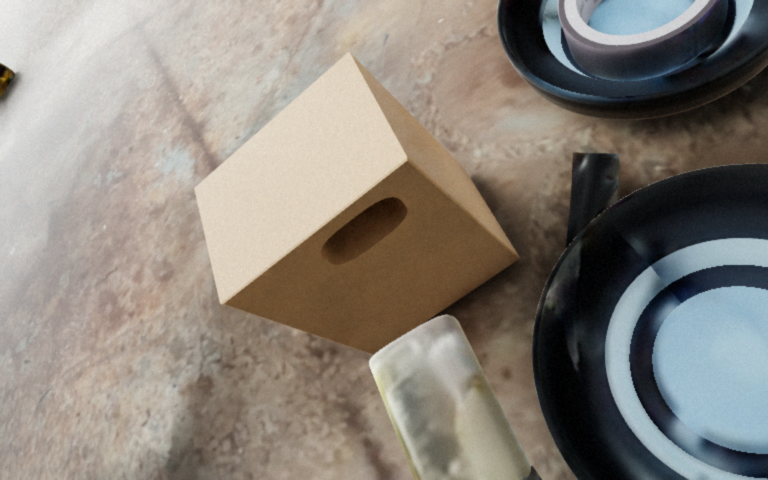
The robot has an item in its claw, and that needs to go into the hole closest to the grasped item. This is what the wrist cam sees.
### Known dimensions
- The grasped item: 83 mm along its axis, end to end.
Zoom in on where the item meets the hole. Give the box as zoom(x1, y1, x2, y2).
zoom(150, 110, 520, 480)
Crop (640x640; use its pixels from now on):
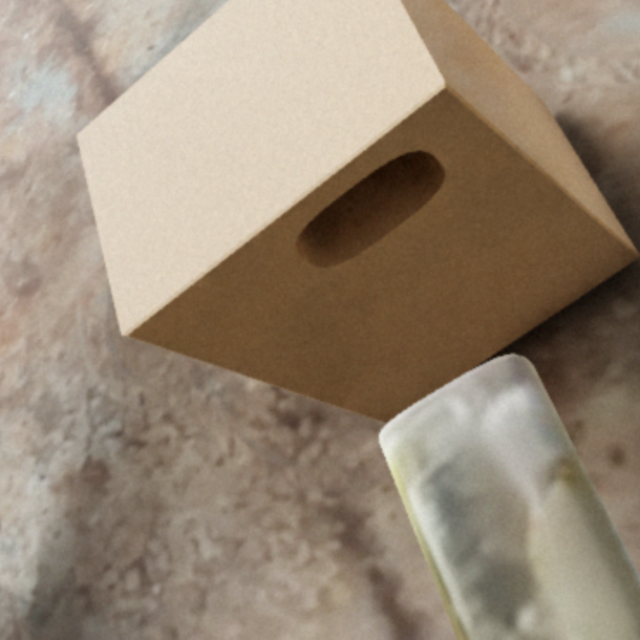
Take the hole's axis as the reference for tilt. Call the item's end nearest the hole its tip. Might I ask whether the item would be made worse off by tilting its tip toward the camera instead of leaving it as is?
Yes
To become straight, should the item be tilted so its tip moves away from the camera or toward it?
It should be tilted so its tip moves away from the camera.
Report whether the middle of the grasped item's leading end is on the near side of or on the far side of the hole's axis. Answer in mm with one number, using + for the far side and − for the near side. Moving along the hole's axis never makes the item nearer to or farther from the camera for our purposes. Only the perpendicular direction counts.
0.4
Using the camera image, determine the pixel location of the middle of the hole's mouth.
[370, 211]
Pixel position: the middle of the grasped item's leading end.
[450, 395]
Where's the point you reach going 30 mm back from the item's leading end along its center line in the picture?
[547, 606]
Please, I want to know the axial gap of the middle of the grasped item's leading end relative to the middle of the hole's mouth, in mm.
33.8 mm
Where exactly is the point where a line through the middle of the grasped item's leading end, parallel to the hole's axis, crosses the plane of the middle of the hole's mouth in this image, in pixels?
[370, 213]
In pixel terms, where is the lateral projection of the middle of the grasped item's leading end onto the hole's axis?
[449, 394]
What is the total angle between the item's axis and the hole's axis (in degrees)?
4°
